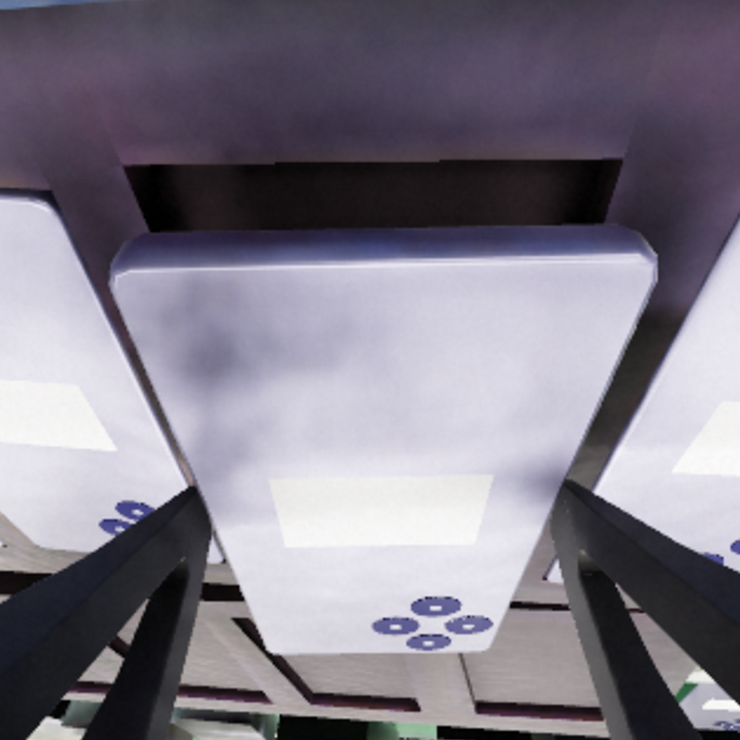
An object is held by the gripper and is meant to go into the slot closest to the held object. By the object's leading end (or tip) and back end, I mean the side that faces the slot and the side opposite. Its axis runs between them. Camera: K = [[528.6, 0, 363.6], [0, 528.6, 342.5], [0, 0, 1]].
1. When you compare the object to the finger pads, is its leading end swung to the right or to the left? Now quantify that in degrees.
0°

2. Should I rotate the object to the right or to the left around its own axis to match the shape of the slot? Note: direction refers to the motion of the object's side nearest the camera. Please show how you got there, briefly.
Across its leading end, its midline runs from (225, 513) to (532, 508)
Matched to the slot, that would run from (227, 516) to (533, 505)
So it's rolled about 2° to the right
Final answer: left

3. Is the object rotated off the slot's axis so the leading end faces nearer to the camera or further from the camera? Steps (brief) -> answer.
Leading end at (379, 511)
10 mm back along its center line: (380, 551)
If it were straight, that would be at (376, 551)
The difference has a component of 1.0 px nearer to the camera
At about 1.73 px/mm, that's 1.0 / 1.73 = 0.6 mm
Its back end leans asin(0.6 / 10) = 3° that way, so its leading end points further from the camera
Final answer: further

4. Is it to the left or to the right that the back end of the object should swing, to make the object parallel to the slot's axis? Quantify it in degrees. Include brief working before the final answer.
Leading end at (379, 511)
10 mm back along its center line: (380, 551)
If it were straight, that would be at (376, 551)
The difference has a component of 3.9 px to the right
At about 4.33 px/mm, that's 3.9 / 4.33 = 0.9 mm
Its back end leans asin(0.9 / 10) = 5° that way, so its leading end points to the left
Final answer: 5° left
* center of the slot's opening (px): (380, 451)
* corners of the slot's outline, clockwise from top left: (118, 163), (628, 155), (493, 575), (286, 562)
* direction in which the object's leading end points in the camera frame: [-0.01, -0.69, 0.73]
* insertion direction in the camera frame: [0.08, -0.72, 0.68]
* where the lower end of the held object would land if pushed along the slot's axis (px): (382, 457)
